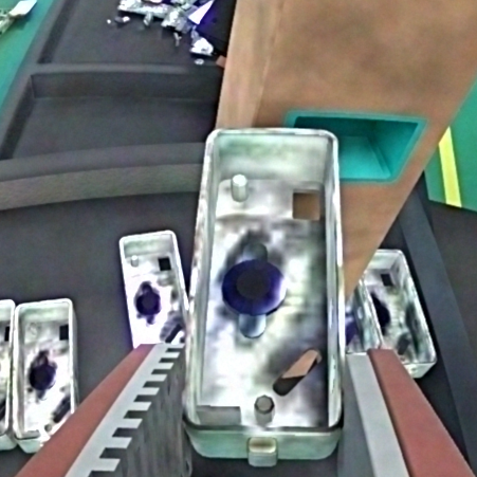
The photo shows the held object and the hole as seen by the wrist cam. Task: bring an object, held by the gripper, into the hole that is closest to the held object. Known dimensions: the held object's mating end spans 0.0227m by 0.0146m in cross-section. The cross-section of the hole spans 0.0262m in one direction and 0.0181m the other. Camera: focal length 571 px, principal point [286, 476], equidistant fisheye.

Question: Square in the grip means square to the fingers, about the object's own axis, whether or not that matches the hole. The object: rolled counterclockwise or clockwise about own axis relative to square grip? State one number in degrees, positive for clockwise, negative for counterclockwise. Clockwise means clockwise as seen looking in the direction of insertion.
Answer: +1
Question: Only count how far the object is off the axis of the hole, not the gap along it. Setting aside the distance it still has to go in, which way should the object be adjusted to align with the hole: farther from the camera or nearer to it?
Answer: Farther
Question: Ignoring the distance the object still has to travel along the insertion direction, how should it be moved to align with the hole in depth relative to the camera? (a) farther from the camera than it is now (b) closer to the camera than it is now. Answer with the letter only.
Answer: a
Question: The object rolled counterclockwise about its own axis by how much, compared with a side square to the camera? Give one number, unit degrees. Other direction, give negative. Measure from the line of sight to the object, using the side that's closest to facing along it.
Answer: +1
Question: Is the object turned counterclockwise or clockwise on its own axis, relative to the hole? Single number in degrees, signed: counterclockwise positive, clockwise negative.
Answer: +10
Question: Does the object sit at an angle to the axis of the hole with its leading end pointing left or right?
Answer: right
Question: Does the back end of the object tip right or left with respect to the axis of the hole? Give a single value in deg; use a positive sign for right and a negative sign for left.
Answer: -14
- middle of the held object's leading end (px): [272, 150]
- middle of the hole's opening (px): [347, 149]
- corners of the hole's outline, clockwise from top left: [296, 116], [419, 122], [389, 178], [278, 178]
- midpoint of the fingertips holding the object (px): [264, 409]
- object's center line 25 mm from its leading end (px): [268, 256]
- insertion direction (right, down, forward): [-0.23, -0.95, 0.20]
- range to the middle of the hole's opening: 12.4 cm
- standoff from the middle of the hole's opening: 4.8 mm
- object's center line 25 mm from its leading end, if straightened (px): [305, 253]
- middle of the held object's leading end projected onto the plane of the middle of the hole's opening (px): [267, 134]
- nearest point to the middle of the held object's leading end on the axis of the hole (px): [354, 165]
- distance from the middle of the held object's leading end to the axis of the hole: 18.4 mm
